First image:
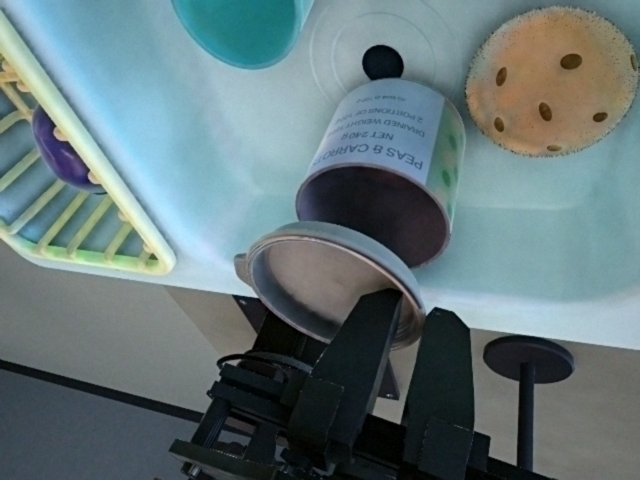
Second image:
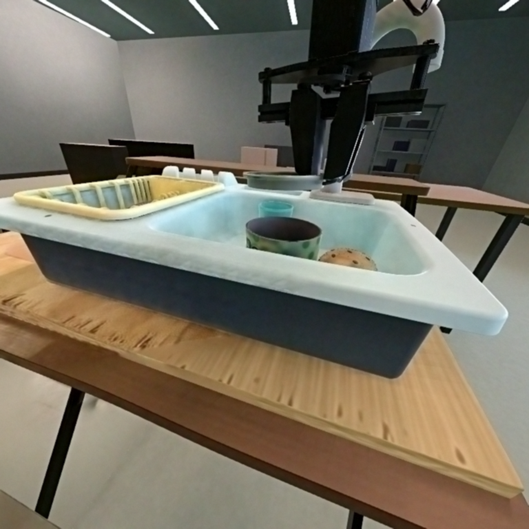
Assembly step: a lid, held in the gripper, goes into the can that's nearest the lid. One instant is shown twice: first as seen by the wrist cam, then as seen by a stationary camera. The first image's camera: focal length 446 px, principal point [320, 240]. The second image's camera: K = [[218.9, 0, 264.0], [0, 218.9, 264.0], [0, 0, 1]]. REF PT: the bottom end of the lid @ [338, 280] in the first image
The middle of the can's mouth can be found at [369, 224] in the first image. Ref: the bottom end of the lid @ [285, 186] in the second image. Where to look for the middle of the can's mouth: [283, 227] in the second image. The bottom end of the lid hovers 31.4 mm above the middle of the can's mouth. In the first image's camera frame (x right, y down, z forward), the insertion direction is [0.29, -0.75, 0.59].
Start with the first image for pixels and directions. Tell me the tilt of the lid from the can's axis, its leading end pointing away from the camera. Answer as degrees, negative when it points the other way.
1.0

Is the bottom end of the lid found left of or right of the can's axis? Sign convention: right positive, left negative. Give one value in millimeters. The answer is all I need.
-4.5

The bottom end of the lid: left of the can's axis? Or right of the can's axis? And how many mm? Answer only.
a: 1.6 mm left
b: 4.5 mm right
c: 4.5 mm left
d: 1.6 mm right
c

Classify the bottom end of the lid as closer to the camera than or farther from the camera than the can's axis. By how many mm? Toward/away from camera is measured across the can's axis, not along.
closer, 3.0 mm

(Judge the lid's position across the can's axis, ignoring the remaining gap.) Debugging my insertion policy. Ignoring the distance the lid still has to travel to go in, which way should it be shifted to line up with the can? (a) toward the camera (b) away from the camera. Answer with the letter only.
b

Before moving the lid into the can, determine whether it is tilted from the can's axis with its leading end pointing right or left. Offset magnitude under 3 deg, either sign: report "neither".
right

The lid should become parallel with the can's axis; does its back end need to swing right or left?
right

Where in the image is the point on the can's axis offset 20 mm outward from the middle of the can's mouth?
[357, 263]

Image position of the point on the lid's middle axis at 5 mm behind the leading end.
[333, 291]

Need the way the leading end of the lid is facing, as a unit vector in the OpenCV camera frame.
[0.36, -0.72, 0.59]

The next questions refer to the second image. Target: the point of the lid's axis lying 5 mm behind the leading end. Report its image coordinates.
[285, 179]

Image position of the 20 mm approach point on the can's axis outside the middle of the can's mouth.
[286, 202]

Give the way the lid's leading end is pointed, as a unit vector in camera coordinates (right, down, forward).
[-0.01, 0.90, 0.43]

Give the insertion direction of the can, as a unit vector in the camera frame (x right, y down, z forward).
[-0.06, 0.88, 0.48]

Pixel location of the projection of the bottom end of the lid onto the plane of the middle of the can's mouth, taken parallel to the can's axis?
[281, 224]

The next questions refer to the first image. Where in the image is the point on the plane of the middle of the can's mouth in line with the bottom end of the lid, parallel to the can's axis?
[360, 215]

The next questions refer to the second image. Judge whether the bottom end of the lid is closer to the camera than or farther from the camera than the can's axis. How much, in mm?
farther, 4.9 mm

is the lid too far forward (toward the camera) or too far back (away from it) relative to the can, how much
too far back, 4.9 mm

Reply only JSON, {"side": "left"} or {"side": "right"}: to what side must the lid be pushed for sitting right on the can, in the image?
{"side": "right"}

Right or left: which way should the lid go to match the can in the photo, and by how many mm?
Right, 2.3 mm
